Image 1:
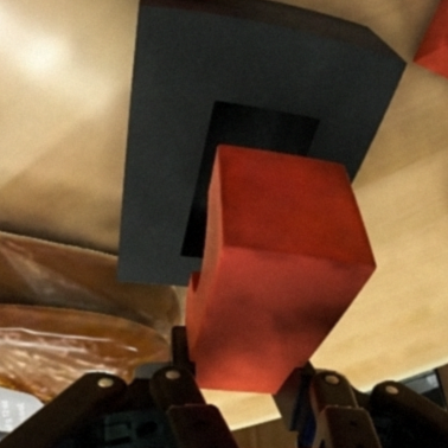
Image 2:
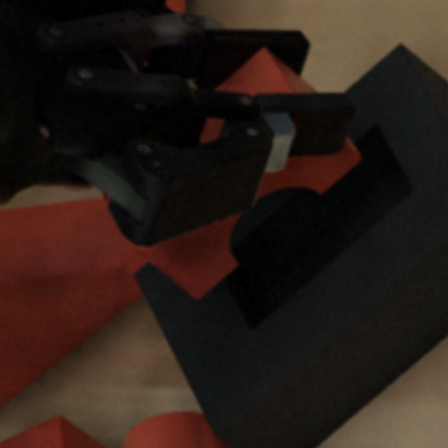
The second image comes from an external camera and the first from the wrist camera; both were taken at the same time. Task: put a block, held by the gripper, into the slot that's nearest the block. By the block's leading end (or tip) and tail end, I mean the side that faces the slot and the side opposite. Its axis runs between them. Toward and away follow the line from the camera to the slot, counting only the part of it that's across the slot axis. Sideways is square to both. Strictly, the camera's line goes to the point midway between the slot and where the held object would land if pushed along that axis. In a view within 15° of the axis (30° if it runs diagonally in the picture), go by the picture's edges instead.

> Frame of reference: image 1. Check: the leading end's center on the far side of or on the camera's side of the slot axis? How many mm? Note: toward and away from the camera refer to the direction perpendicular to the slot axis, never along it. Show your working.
Image 1: leading end at (253, 241), slot at (243, 194)
Image 2: leading end at (259, 197), slot at (313, 226)
Let g be the gap along the axis, d the offset away from image 1's camera, and s the offset to the right in image 1
s ≈ 0.3 mm
In image 1 it looks 16.0 mm out along the axis: 0.65 g + 0.76 d = 16.0
In image 2 it looks 3.3 mm across the axis (down is positive): -0.99 d + 0.11 s = 3.3
Solving: g = 28.5 mm, d = -3.3 mm
Answer: 3.3 mm to the camera's side

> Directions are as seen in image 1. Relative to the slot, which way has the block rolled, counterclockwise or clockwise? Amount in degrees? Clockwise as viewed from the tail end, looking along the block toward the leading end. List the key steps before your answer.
Across its leading end, its midline runs from (199, 235) to (305, 248)
Matched to the slot, that would run from (199, 233) to (304, 249)
So it's rolled about 3° counterclockwise
Answer: 3° counterclockwise

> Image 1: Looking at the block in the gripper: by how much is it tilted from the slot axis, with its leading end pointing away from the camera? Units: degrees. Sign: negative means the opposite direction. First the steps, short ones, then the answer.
Leading end at (253, 241)
30 mm back along its center line: (259, 318)
If it were straight, that would be at (266, 316)
The difference has a component of 1.5 px away from the camera
At about 1.91 px/mm, that's 1.5 / 1.91 = 0.8 mm
Its tail end leans asin(0.8 / 30) = 2° that way, so its leading end points towards the camera
Answer: -2
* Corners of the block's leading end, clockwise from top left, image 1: (217, 142), (344, 163), (274, 308), (185, 299)
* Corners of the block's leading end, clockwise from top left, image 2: (156, 234), (320, 93), (364, 159), (198, 301)
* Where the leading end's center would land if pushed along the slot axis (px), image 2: (308, 234)
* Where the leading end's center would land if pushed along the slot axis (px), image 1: (242, 187)

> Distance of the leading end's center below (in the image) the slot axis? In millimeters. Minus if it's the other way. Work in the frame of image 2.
3.3

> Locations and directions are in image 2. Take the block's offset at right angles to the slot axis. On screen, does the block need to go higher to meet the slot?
Yes
